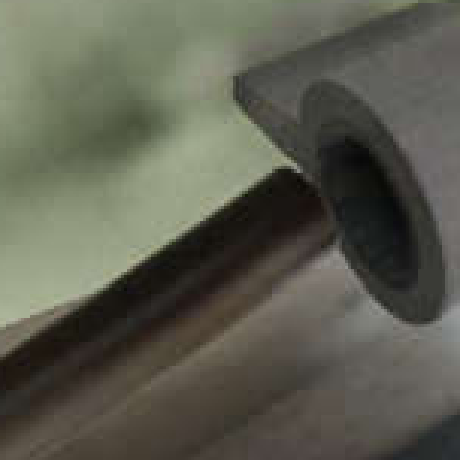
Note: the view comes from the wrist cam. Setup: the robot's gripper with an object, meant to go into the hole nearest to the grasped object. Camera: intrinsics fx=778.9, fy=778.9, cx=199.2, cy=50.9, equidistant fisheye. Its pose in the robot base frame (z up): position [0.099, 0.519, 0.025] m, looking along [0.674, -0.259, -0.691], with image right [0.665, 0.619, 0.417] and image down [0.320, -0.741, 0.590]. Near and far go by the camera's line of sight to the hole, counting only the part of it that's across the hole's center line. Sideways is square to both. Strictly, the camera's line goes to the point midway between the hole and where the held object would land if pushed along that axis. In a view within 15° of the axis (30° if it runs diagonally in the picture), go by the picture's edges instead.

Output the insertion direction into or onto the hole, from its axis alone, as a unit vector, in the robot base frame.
[0.67, 0.75, 0.00]
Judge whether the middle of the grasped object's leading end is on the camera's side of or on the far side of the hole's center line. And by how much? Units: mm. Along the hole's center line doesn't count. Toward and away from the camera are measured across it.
Far side, 7.4 mm
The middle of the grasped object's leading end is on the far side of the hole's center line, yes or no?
Yes
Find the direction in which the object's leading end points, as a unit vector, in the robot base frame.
[0.57, 0.80, -0.18]
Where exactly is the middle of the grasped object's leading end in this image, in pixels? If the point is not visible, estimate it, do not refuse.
(310, 203)
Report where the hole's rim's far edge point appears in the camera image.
(339, 216)
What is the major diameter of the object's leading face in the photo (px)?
101 px
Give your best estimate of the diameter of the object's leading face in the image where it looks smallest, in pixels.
32 px
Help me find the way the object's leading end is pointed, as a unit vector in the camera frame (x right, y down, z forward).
[0.80, -0.51, 0.30]
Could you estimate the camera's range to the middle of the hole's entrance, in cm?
8.8 cm
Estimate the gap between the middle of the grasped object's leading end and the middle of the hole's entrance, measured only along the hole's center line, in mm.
3.2 mm
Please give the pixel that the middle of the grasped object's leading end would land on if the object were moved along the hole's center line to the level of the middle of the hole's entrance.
(334, 193)
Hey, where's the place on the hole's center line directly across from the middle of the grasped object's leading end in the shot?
(340, 217)
